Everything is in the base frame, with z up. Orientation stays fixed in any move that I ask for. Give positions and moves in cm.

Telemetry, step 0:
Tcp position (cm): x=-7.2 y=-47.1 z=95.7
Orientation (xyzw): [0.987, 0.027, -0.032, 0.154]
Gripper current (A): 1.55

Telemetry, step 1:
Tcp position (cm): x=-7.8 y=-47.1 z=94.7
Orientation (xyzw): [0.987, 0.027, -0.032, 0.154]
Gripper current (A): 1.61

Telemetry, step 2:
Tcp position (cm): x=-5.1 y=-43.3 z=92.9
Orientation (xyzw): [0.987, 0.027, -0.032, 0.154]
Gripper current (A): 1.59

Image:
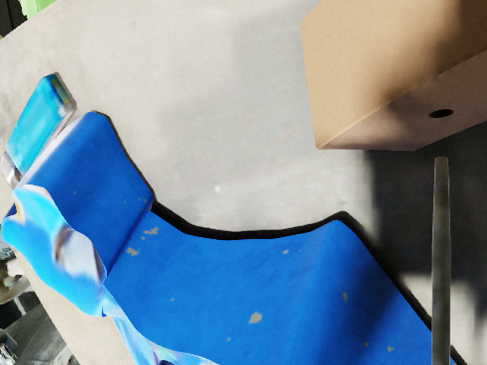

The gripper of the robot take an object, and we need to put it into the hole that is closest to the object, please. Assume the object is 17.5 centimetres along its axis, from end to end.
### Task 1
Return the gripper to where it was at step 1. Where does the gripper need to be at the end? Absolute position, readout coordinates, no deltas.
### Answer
x=-7.8 y=-47.1 z=94.7
